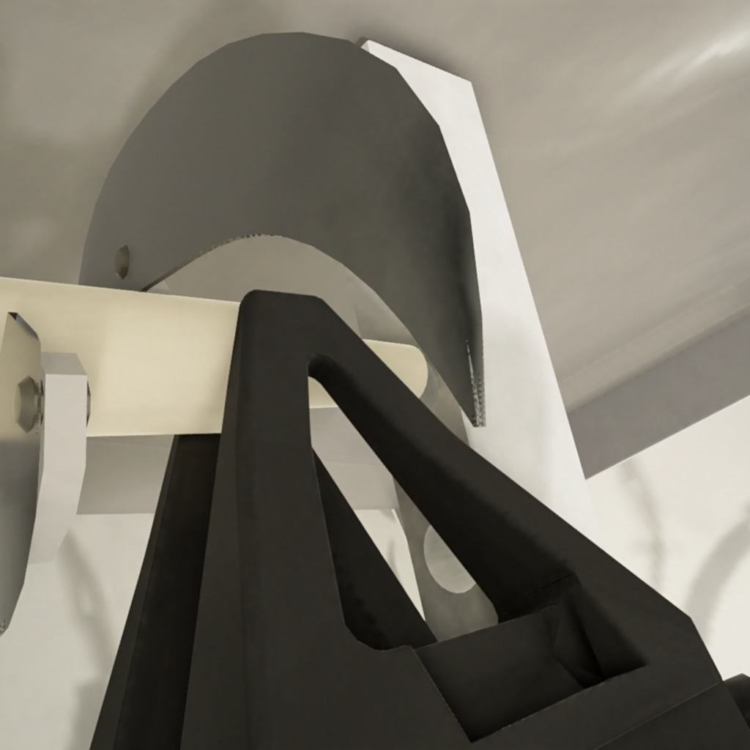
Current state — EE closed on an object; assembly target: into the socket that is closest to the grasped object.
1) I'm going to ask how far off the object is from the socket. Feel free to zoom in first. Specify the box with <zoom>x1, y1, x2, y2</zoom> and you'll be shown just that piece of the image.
<zoom>330, 280, 530, 480</zoom>
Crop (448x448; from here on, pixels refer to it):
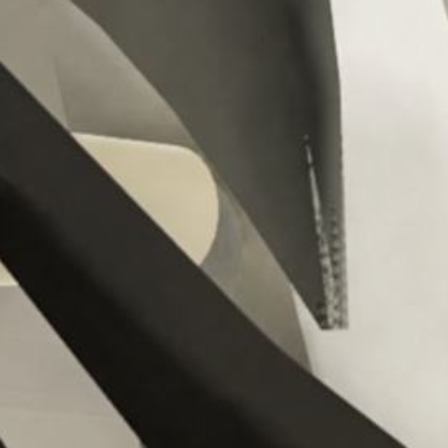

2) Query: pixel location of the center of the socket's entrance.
x=183, y=249

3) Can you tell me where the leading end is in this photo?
x=172, y=212

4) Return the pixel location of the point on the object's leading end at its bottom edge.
x=172, y=278

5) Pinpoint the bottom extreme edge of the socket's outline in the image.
x=186, y=330

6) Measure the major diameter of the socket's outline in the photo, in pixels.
161

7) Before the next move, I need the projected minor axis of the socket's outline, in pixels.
115

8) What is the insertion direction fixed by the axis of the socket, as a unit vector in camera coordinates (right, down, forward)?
[0.74, -0.02, 0.67]

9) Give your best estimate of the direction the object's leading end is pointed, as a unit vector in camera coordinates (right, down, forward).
[0.77, 0.03, 0.63]

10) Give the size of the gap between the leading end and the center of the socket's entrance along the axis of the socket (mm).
3

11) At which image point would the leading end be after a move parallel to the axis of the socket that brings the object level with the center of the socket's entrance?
x=195, y=211

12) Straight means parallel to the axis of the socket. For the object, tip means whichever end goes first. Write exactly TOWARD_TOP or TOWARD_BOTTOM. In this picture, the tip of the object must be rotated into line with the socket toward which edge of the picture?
TOWARD_TOP

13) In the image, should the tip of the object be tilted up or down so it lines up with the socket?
up

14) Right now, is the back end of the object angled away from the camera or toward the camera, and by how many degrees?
Away from the camera, 3 degrees

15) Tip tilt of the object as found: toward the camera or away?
As found, the tip is tilted 3° toward the camera.

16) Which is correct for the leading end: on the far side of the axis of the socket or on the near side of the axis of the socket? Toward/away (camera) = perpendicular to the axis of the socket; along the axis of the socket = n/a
Near side
